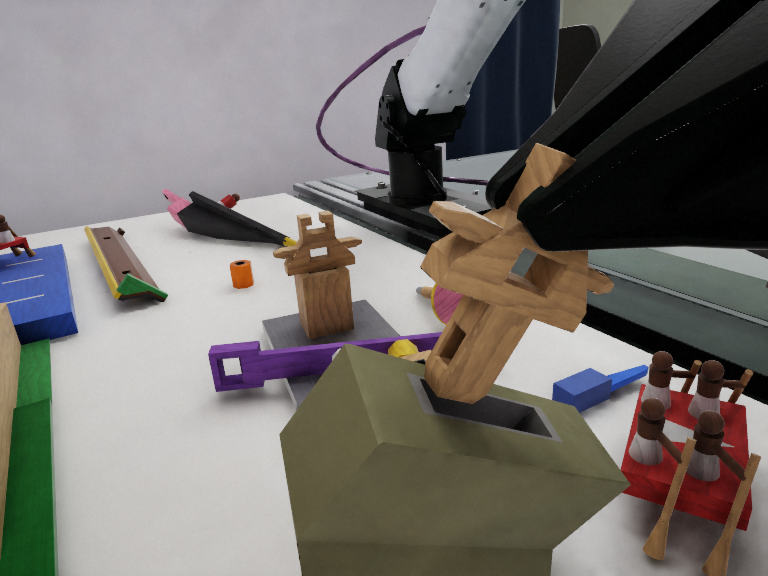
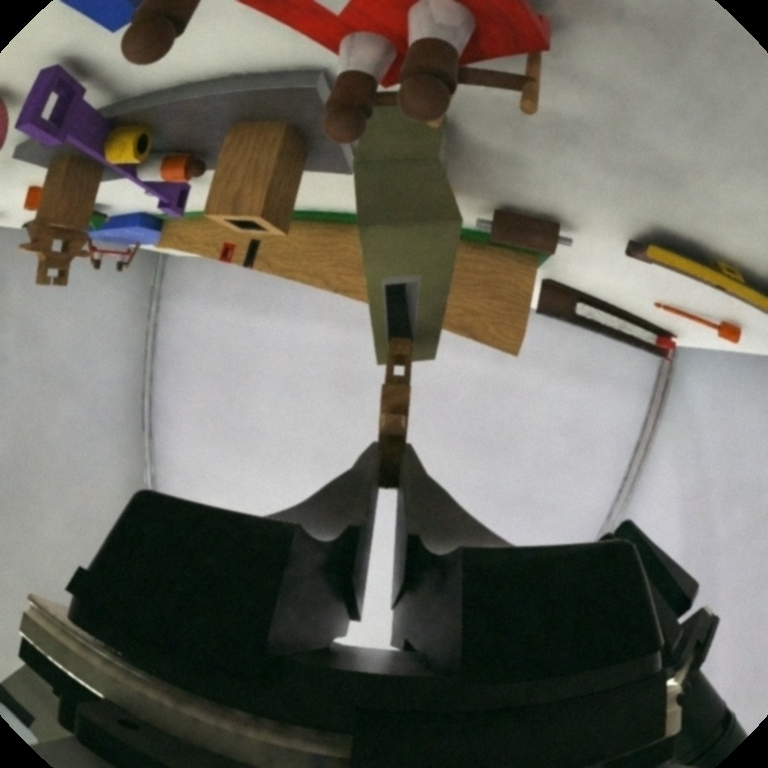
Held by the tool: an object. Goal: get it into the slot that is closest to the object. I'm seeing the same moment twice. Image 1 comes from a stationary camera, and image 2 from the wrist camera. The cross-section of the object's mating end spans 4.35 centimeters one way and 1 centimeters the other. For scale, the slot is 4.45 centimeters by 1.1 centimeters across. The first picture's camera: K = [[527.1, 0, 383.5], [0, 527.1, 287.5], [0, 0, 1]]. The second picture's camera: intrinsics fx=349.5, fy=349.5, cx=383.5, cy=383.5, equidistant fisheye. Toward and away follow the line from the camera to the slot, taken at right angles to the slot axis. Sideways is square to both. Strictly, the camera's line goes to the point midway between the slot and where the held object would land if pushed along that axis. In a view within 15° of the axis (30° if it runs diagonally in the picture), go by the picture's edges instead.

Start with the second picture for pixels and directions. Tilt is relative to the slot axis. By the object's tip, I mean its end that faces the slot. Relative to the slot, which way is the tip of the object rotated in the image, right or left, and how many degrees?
Right, 11 degrees

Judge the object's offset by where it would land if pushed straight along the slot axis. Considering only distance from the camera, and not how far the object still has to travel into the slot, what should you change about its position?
Move it closer to the camera

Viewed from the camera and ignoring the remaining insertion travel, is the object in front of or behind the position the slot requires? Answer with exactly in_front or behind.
behind

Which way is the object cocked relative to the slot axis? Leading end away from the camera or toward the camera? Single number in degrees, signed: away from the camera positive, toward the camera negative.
-1

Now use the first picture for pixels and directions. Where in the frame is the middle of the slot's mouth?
x=489, y=409

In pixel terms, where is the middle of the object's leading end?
x=447, y=391

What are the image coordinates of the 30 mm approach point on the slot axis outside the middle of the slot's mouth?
x=566, y=328

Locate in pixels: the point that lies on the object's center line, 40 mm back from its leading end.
x=531, y=249

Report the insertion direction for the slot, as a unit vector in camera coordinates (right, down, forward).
[-0.54, 0.75, 0.40]

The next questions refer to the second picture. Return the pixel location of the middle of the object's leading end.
x=401, y=343

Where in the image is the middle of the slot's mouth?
x=401, y=318

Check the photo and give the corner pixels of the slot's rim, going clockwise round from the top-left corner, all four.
x=384, y=284, x=417, y=281, x=413, y=343, x=388, y=346

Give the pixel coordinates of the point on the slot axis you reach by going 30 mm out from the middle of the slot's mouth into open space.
x=411, y=390

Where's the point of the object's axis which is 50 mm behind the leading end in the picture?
x=390, y=461

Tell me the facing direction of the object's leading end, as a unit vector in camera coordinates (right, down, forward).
[0.09, -0.94, 0.32]

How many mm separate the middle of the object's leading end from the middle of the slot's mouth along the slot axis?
2.2 mm

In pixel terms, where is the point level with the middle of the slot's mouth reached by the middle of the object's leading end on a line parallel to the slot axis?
x=400, y=339

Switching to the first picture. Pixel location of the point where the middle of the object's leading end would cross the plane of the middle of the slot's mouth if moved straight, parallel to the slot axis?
x=442, y=397
